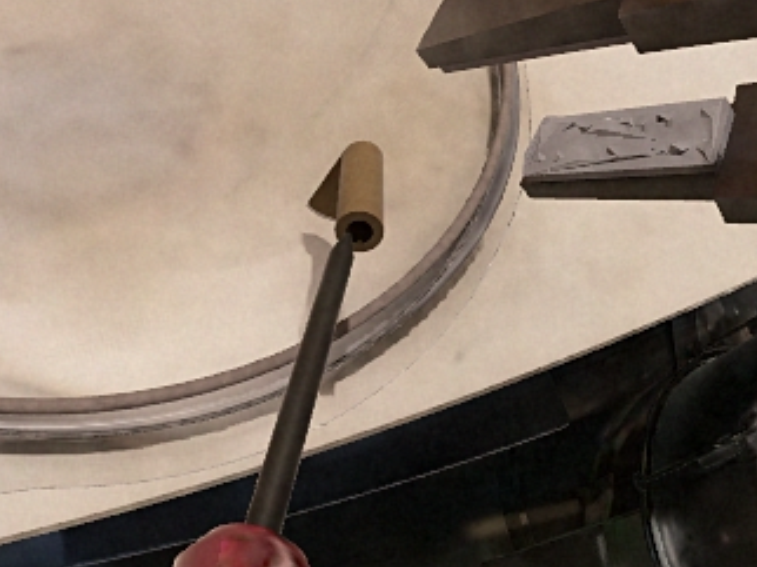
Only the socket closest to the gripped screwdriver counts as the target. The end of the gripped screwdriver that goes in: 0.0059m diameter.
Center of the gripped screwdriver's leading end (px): [347, 234]
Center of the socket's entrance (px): [359, 232]
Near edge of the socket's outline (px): [360, 220]
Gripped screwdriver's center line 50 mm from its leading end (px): [307, 371]
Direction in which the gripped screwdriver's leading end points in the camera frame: [0.12, -0.49, 0.87]
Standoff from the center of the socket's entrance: 2.6 mm
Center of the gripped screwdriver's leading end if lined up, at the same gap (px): [359, 237]
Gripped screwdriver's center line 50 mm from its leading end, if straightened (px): [338, 372]
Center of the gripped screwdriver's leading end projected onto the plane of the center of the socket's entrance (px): [348, 229]

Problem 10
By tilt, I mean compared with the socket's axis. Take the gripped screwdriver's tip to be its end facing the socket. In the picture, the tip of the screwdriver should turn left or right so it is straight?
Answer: left

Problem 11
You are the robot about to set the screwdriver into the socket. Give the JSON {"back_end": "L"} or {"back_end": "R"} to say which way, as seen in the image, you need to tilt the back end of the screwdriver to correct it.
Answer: {"back_end": "R"}
